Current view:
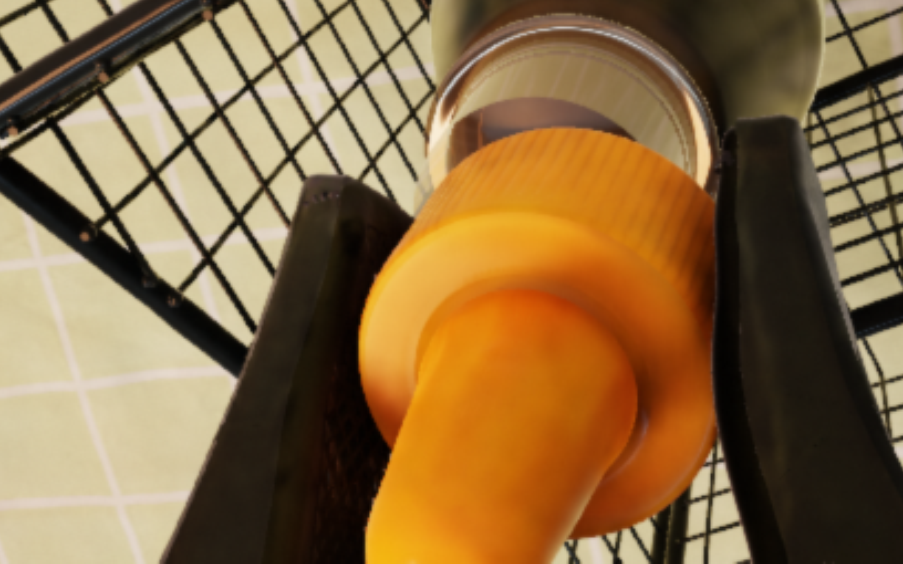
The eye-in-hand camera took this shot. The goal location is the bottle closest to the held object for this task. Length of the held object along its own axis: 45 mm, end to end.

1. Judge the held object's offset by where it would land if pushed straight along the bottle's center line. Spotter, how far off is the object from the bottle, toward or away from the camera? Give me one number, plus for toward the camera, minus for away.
-2.0 mm
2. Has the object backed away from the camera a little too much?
Yes
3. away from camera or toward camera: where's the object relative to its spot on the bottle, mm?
away from camera, 2.0 mm
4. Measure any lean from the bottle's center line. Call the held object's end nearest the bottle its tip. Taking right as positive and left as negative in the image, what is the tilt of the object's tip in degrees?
3°
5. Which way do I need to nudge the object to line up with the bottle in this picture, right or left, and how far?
Left, 5.3 mm
